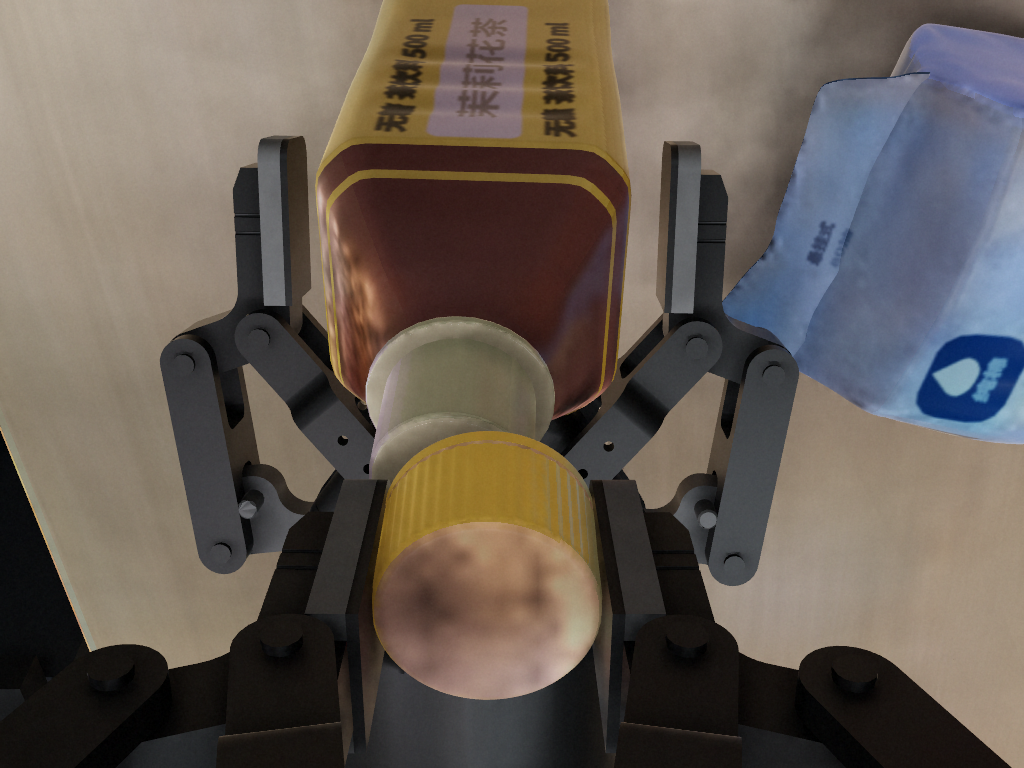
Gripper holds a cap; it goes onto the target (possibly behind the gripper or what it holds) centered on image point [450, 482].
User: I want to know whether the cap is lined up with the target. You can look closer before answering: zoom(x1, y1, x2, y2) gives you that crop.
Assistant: zoom(280, 310, 710, 740)
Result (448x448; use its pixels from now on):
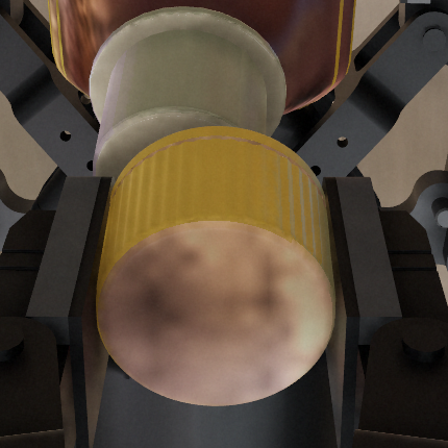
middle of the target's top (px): (178, 179)
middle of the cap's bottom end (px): (217, 220)
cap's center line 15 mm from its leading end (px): (216, 284)
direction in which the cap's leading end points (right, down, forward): [0.00, -0.47, 0.88]
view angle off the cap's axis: 34.8°
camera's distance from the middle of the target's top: 17.9 cm
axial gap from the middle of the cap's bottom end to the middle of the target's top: 5.3 mm
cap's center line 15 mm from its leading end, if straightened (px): (212, 295)
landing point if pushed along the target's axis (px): (219, 196)

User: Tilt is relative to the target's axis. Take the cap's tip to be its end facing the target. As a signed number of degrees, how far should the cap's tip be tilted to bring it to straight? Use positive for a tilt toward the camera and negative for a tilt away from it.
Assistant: +7.5°

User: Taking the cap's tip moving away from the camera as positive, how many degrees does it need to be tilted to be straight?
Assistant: -7.5°

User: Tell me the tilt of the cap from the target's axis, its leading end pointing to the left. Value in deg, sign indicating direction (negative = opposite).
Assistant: 1.2

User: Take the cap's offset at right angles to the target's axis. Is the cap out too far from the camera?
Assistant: Yes
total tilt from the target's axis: 7.6°
